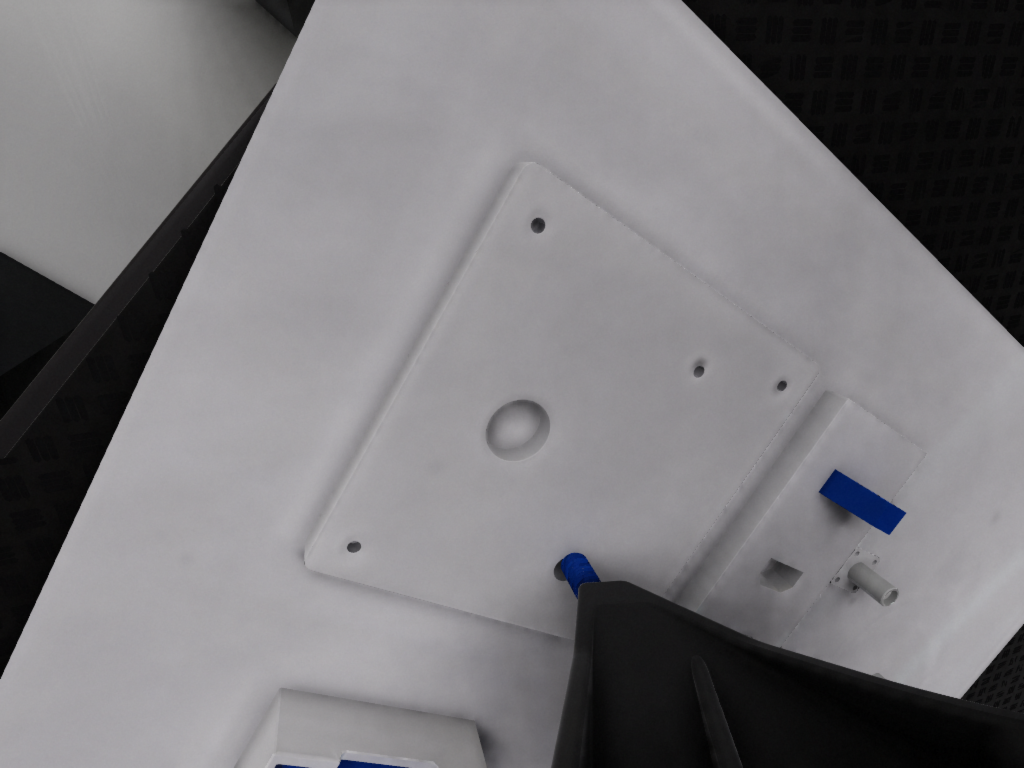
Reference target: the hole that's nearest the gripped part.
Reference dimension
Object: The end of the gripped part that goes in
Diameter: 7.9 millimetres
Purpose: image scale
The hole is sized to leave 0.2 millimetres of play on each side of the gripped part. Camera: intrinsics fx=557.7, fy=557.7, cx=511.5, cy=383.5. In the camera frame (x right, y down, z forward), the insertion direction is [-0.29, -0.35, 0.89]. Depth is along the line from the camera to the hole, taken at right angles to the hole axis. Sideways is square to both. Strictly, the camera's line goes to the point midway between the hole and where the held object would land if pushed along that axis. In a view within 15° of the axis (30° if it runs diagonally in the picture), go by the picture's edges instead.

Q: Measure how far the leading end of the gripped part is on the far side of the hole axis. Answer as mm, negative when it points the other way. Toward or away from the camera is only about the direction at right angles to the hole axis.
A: -2.1
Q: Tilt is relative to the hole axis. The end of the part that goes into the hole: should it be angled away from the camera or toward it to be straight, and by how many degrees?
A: Toward the camera, 7.8°
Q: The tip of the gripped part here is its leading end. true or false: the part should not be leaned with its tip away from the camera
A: true
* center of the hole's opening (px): (567, 569)
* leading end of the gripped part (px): (573, 563)
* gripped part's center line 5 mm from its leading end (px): (579, 573)
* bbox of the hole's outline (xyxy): [554, 557, 580, 581]
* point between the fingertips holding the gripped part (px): (608, 605)
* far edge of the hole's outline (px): (573, 578)
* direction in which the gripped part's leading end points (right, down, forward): [-0.22, -0.25, 0.94]
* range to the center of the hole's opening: 17.3 cm
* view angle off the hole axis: 45.3°
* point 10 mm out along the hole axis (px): (581, 592)
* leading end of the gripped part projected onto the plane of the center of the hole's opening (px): (571, 560)
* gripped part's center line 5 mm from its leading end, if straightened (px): (580, 575)
